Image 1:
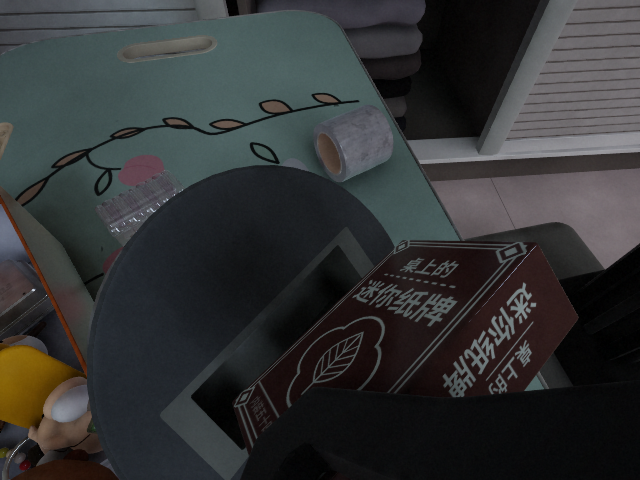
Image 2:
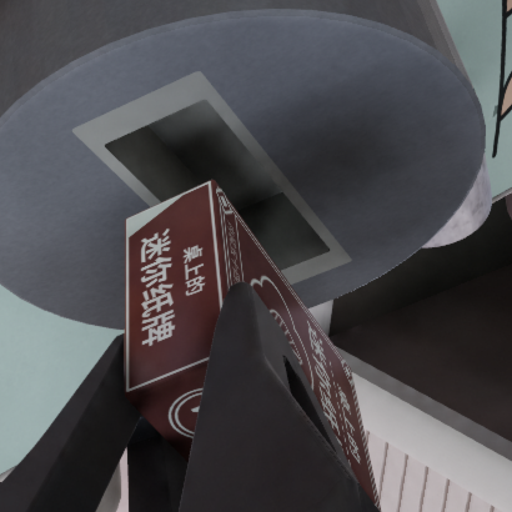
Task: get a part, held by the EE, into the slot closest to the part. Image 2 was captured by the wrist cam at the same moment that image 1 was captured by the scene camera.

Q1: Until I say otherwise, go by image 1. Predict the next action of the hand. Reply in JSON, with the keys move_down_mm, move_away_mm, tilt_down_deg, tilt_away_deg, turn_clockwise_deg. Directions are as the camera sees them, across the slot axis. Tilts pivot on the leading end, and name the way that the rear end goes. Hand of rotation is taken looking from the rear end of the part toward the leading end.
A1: {"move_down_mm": 1.5, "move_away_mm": -2.9, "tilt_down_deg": -11, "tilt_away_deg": 9, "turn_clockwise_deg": 1}
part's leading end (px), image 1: (345, 338)
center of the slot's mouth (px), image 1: (296, 334)
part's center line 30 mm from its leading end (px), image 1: (414, 381)
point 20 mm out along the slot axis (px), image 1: (333, 342)
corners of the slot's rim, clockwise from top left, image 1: (338, 244), (371, 291), (242, 451), (189, 396)
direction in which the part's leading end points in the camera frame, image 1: [-0.37, -0.01, 0.93]
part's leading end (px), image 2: (245, 297)
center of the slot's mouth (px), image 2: (227, 202)
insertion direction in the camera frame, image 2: [-0.14, -0.77, 0.63]
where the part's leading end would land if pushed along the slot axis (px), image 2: (227, 211)
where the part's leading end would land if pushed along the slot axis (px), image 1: (304, 331)
